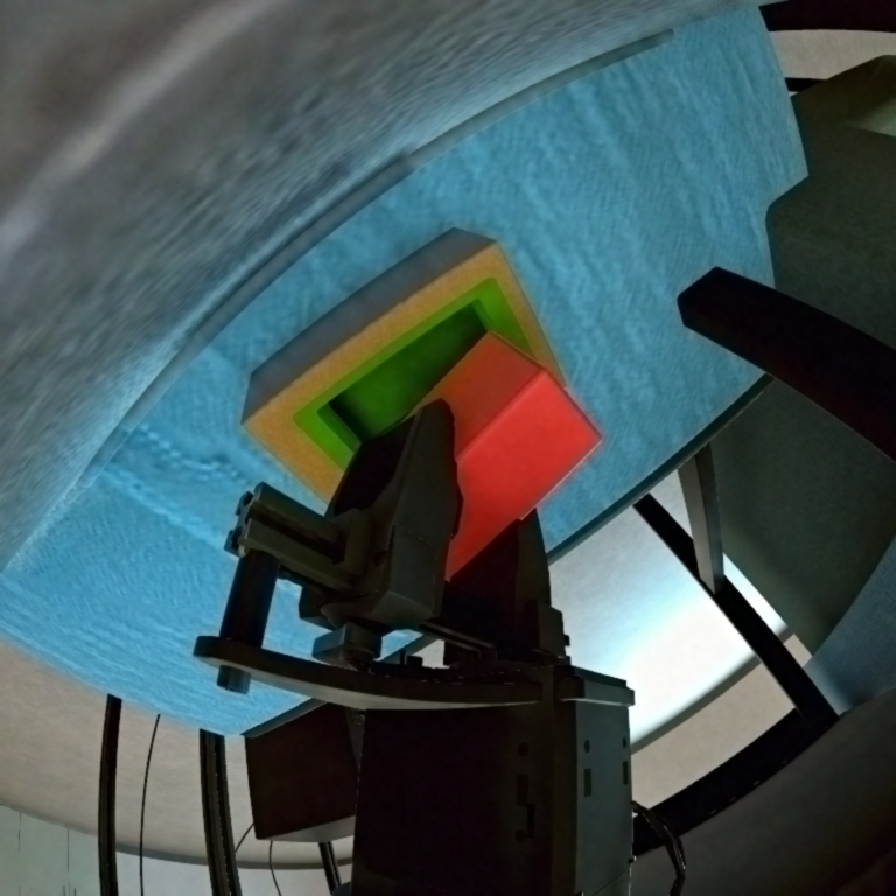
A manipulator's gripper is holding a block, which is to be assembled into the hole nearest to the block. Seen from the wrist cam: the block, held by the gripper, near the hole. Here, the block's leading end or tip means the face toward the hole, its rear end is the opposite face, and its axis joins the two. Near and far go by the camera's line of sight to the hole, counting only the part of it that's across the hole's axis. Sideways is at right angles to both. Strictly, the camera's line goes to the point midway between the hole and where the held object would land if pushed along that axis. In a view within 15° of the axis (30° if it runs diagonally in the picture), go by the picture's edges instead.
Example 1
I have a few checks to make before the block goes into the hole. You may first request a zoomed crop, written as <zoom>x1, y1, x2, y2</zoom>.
<zoom>260, 270, 600, 610</zoom>
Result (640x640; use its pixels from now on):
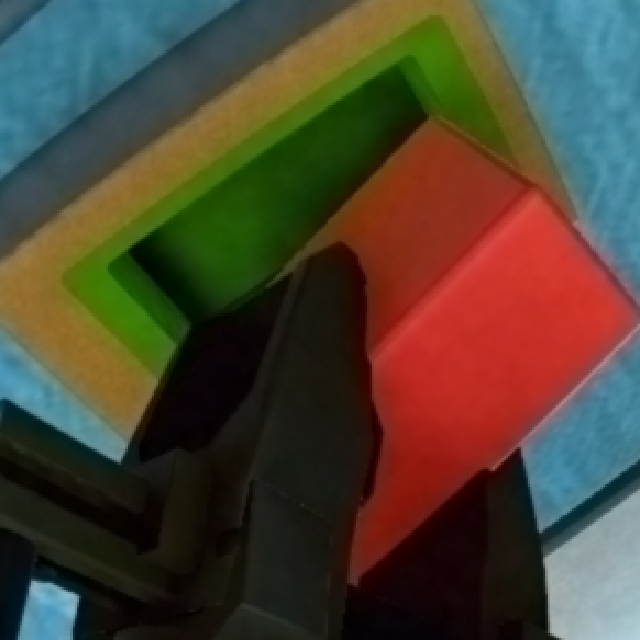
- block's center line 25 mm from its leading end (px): (416, 405)
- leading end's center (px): (354, 313)

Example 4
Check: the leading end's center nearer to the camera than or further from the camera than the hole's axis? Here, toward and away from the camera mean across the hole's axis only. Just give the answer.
further

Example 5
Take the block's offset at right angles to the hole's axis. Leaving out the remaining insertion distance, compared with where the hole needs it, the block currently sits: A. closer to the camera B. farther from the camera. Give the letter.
B

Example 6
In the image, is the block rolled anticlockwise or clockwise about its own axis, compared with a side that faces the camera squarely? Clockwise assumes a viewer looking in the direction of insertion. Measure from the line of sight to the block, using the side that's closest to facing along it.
anticlockwise
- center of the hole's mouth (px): (303, 224)
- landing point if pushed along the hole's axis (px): (321, 256)
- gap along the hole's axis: 19 mm

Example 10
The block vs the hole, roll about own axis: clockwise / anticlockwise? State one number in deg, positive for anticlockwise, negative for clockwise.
12

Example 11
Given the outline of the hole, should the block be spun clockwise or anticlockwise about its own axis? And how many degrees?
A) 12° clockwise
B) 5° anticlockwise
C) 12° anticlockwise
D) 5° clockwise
A
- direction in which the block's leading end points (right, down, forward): [-0.32, -0.50, 0.81]

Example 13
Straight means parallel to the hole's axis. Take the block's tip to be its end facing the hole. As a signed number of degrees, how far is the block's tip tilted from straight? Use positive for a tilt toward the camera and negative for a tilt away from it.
-2°

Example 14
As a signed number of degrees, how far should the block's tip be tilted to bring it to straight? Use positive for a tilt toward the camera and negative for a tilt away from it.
+2°

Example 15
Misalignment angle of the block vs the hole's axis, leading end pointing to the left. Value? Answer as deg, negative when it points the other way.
2

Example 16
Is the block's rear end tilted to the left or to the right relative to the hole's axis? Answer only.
right
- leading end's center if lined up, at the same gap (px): (335, 280)
